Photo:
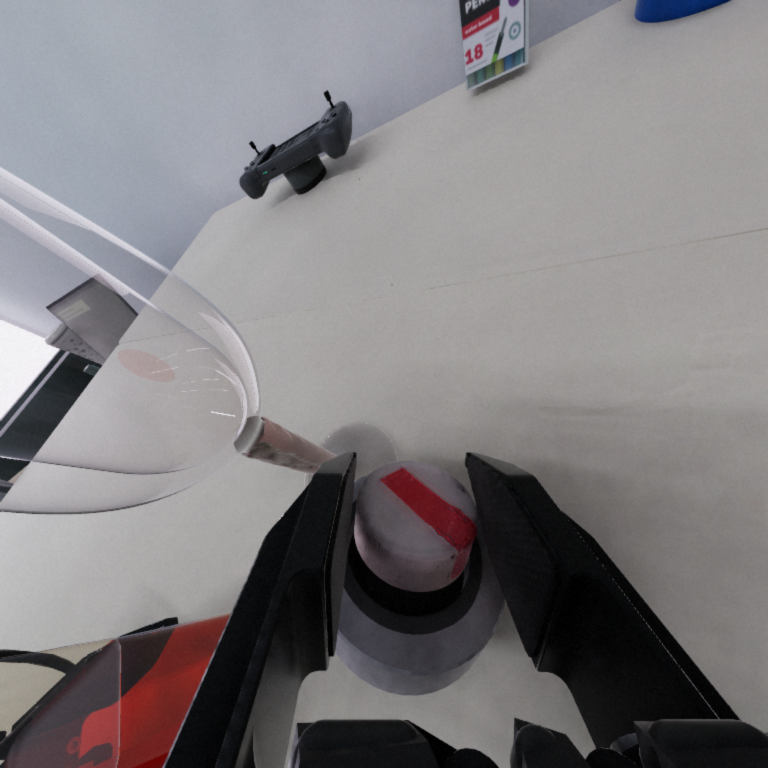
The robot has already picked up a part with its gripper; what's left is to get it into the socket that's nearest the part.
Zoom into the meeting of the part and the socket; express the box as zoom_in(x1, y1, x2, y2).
zoom_in(300, 460, 540, 700)
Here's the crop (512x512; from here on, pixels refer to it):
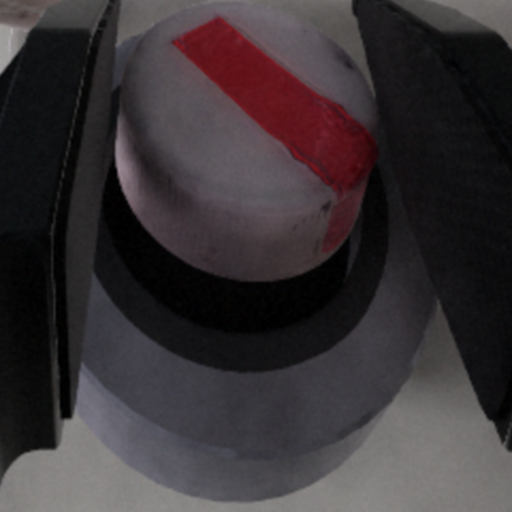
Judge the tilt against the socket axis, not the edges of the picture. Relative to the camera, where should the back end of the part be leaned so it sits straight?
Toward the camera
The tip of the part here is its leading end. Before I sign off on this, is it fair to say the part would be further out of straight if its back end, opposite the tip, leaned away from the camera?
Yes
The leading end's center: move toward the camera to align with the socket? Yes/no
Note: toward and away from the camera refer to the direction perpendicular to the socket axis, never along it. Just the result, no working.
yes
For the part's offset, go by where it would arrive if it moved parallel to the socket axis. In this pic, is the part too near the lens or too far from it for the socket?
Too far
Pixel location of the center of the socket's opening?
[231, 174]
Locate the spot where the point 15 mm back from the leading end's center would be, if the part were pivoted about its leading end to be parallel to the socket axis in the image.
[249, 89]
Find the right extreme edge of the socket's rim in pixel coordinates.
[363, 215]
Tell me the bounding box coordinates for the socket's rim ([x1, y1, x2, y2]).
[101, 65, 362, 333]
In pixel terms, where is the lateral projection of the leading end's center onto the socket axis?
[234, 158]
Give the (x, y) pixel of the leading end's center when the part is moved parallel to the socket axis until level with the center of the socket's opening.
[234, 164]
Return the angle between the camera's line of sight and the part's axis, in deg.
39 degrees
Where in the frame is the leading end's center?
[237, 148]
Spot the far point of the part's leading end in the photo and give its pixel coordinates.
[254, 61]
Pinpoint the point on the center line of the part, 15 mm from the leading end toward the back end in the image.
[249, 80]
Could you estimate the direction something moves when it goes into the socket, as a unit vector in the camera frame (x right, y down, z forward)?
[-0.07, 0.86, 0.51]
